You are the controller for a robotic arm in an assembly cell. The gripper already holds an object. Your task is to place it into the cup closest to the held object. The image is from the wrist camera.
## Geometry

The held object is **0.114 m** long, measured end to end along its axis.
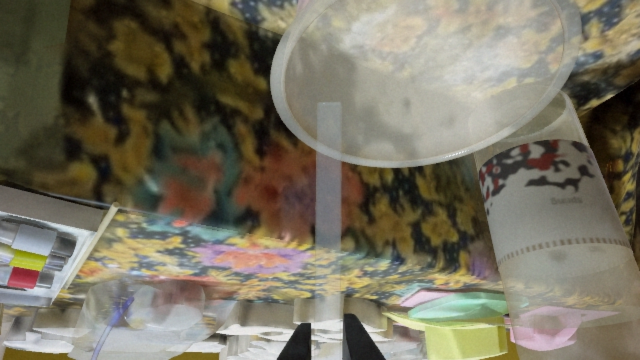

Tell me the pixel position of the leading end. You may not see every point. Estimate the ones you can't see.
x=329, y=102

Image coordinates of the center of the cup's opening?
x=416, y=92

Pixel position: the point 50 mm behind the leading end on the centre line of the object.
x=328, y=282

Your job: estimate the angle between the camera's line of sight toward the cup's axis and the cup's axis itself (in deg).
49°

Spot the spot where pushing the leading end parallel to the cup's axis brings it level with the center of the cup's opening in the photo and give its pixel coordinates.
x=329, y=95

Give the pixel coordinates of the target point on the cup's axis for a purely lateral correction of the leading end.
x=417, y=99

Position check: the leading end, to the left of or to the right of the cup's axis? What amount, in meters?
left, 0.0246 m

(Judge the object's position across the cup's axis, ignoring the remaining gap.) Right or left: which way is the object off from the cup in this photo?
It's off to the left.

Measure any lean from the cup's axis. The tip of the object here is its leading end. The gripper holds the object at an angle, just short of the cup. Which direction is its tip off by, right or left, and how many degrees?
Right, 5 degrees

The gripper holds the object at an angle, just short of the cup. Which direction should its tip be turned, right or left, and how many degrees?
Left, 5 degrees

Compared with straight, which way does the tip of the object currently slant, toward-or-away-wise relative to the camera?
Toward the camera

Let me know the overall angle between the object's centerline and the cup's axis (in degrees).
25°
